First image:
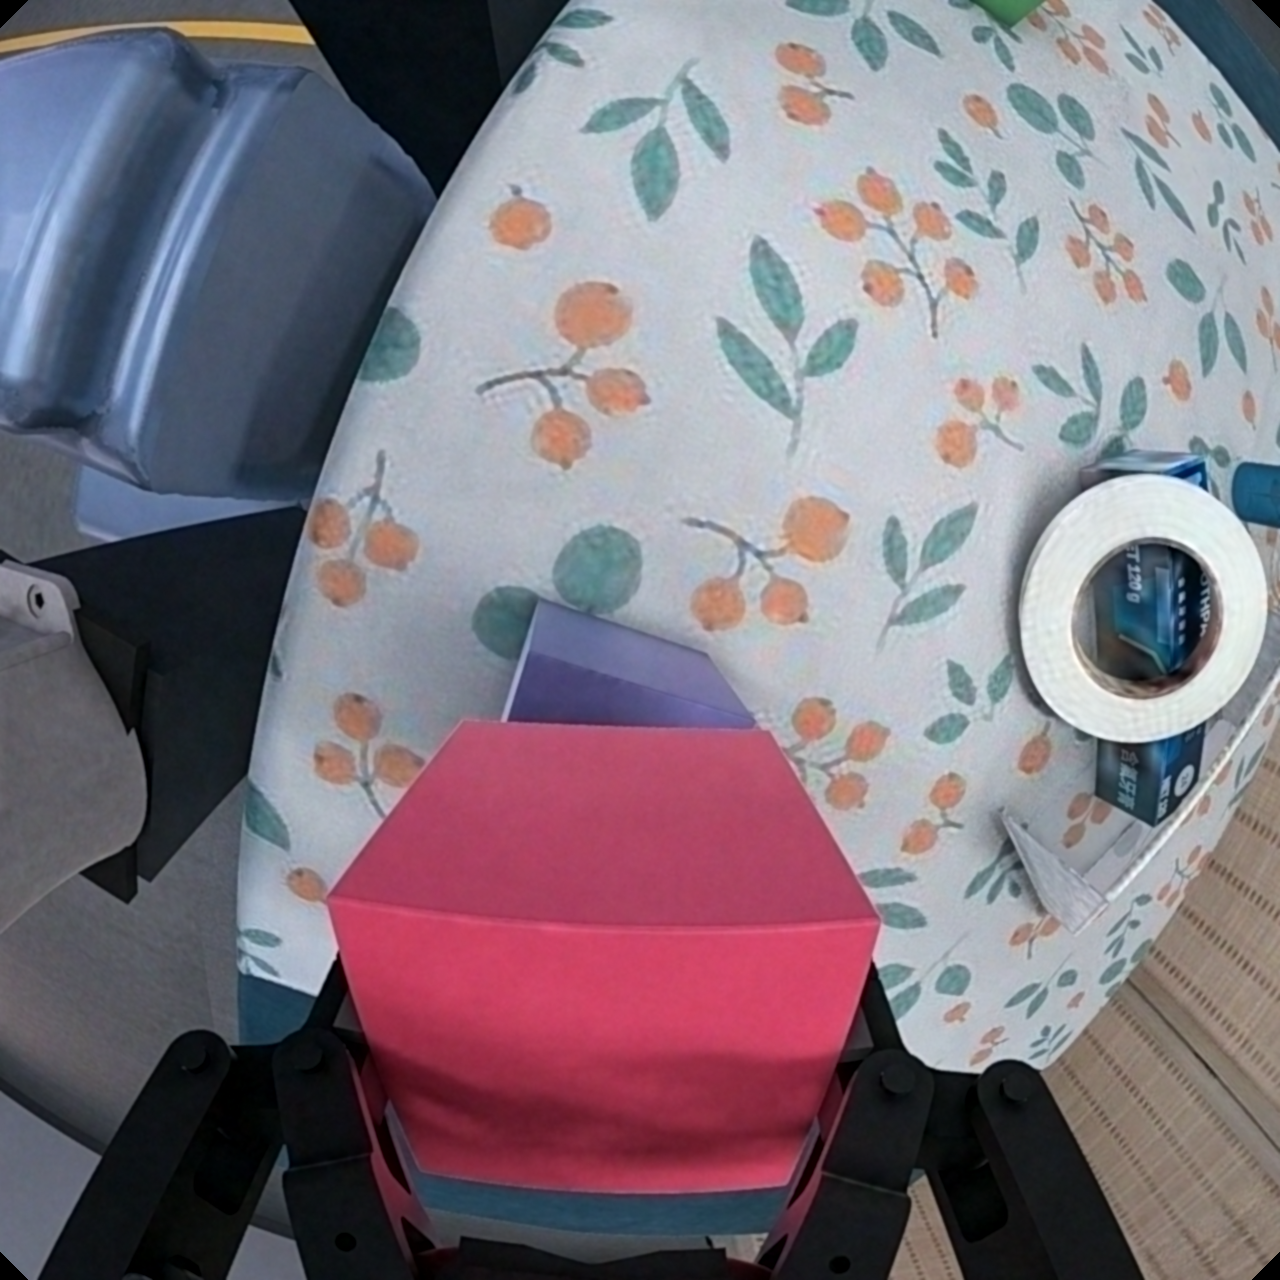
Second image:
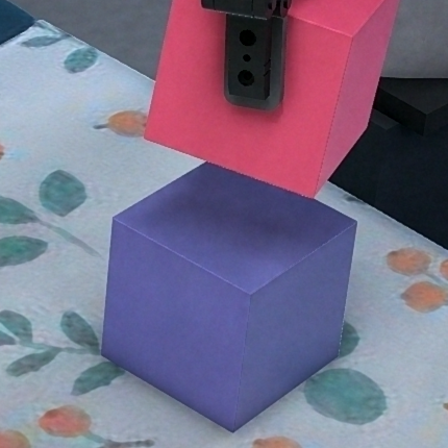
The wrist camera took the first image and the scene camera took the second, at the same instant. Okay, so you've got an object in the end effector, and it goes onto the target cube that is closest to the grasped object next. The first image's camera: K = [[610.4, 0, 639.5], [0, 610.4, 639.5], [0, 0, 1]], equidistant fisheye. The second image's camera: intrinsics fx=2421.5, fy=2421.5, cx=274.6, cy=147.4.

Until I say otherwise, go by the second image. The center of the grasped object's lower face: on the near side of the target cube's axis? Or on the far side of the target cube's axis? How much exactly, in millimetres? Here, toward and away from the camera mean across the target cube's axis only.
far side, 0.3 mm
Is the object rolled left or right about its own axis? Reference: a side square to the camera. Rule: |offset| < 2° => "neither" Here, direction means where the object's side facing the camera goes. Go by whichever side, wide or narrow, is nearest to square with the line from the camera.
left
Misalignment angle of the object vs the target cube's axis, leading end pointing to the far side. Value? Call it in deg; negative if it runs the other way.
-5
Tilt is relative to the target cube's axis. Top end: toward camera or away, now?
away
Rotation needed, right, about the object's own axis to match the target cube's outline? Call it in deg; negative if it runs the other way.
-18
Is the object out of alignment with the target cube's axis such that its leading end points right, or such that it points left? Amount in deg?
left, 5°
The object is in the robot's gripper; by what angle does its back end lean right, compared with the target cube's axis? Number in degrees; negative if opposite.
5
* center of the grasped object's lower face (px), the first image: x=612, y=860
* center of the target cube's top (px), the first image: x=607, y=791
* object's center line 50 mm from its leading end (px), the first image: x=604, y=1008
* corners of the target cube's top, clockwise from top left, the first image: x=528, y=648, x=758, y=720, x=673, y=900, x=467, y=851
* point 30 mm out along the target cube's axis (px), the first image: x=615, y=847
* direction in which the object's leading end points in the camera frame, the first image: [-0.01, -0.21, 0.98]
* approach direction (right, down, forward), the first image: [-0.11, -0.27, 0.96]
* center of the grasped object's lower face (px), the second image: x=257, y=133
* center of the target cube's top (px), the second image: x=236, y=218
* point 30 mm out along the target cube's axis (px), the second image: x=243, y=156
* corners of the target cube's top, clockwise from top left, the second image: x=110, y=216, x=222, y=149, x=359, y=220, x=250, y=294
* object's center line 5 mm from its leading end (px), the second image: x=260, y=122
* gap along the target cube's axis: 41.2 mm
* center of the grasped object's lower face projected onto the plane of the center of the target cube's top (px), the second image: x=246, y=219
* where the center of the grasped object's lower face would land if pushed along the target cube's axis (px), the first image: x=603, y=780
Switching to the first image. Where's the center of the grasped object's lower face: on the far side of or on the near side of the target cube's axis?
near side
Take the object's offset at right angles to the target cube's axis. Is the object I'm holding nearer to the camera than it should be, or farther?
It's nearer than it should be.
